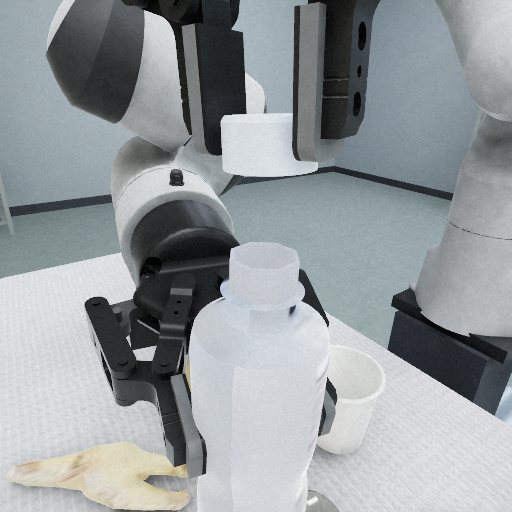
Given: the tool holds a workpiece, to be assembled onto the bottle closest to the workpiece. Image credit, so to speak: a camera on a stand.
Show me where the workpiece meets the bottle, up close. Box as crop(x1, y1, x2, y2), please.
crop(160, 80, 420, 340)
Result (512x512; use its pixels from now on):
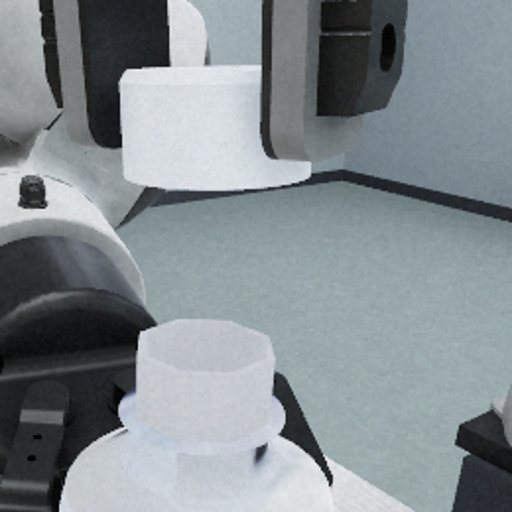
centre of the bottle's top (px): [205, 344]
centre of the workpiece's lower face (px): [216, 173]
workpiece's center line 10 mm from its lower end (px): [216, 111]
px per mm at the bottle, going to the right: 5.5
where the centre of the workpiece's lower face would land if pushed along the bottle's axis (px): [208, 337]
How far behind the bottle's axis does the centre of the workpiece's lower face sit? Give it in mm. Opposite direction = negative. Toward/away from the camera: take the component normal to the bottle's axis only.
+3.4
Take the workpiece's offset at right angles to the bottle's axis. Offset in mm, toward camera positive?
-3.4 mm
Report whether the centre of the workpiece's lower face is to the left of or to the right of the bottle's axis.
right
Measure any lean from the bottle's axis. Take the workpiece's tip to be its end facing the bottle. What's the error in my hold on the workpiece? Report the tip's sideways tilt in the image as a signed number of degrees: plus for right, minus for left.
3°
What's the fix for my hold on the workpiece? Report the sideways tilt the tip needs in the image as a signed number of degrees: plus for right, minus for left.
-3°
